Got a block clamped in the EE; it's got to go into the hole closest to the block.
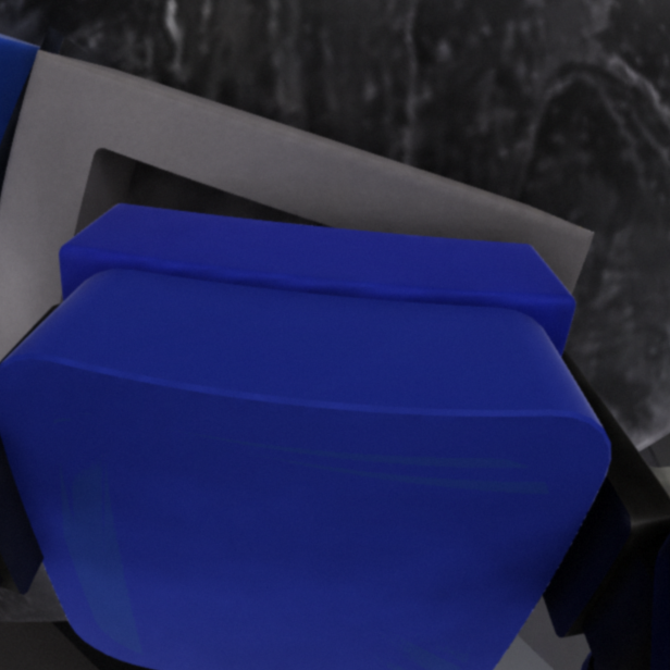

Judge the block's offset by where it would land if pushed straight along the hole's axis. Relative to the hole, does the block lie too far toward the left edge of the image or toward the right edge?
It lies too far toward the right edge.
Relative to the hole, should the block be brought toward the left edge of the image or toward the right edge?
It should be brought toward the left edge.
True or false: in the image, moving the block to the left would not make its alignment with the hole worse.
True
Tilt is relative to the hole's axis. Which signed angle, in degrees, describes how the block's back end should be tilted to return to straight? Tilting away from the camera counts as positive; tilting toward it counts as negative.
-9°
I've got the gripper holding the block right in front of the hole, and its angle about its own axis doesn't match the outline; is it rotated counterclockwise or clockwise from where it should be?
It's rotated 13° counterclockwise from where it should be.
